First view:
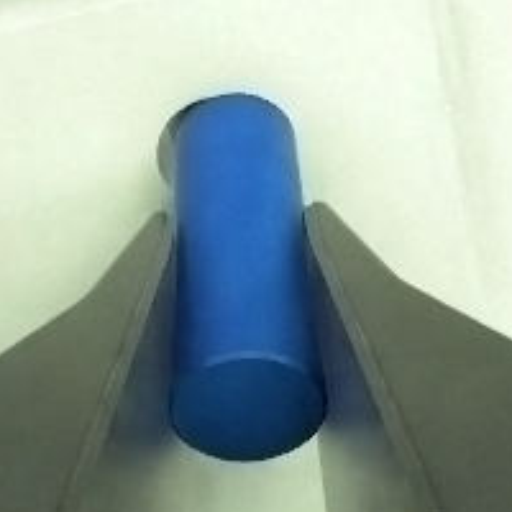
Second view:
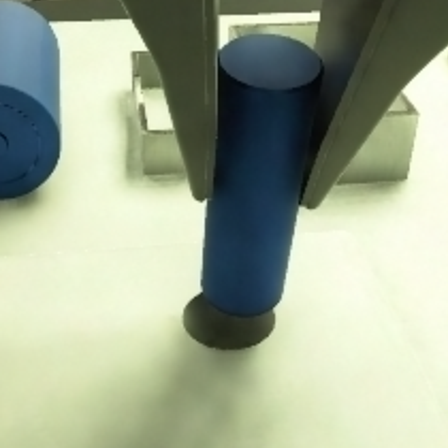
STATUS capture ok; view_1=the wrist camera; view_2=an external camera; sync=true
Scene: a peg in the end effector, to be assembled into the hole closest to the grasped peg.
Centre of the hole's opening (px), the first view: (221, 157)
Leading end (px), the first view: (235, 142)
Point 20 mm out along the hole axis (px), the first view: (213, 227)
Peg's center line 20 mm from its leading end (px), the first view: (240, 234)
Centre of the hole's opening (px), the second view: (228, 316)
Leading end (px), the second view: (242, 286)
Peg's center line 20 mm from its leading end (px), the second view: (251, 208)
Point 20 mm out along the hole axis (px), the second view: (231, 230)
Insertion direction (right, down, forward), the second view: [-0.02, 0.81, 0.59]
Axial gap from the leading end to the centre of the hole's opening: 4.2 mm
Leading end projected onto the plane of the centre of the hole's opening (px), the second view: (241, 303)
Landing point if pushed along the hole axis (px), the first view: (236, 129)
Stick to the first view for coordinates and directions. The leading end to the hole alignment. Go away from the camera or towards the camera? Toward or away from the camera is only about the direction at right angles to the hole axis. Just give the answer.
Away
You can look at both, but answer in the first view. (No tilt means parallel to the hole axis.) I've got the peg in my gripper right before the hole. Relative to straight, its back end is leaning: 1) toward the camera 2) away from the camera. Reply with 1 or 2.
2
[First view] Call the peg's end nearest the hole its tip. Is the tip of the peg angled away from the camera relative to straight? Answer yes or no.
no
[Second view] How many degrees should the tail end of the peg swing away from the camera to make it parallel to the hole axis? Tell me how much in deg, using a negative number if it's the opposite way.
8.5
